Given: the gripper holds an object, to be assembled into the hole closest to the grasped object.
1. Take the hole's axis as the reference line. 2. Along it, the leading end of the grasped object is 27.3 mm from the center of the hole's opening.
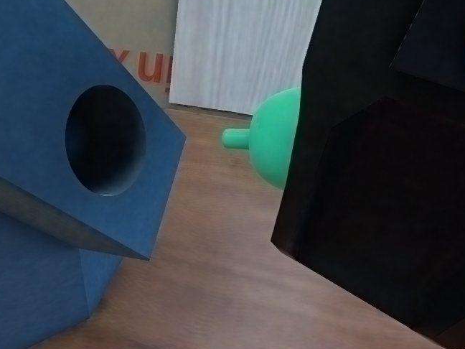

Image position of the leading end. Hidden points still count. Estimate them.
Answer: (224, 138)
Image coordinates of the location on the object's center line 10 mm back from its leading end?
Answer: (269, 140)
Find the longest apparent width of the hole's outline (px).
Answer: 112
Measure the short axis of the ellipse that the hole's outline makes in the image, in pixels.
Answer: 80
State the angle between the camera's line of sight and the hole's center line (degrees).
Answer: 45
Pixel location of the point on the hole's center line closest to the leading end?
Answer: (207, 132)
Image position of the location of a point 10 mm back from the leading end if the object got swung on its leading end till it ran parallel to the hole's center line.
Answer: (268, 135)
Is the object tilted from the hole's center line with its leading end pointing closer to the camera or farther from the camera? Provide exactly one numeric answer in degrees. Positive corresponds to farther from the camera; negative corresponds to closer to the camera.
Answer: -6
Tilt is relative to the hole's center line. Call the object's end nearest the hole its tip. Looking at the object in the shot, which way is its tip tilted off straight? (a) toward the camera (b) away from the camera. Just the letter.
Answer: a
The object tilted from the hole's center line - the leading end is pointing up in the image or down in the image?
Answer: up
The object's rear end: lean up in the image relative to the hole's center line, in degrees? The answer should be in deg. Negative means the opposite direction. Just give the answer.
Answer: -5
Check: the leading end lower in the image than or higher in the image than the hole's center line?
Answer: lower
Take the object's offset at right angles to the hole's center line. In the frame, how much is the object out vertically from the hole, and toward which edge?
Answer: 1.6 mm, toward the bottom edge
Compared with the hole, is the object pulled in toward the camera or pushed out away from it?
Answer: Pushed out
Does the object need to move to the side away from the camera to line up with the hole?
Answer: No
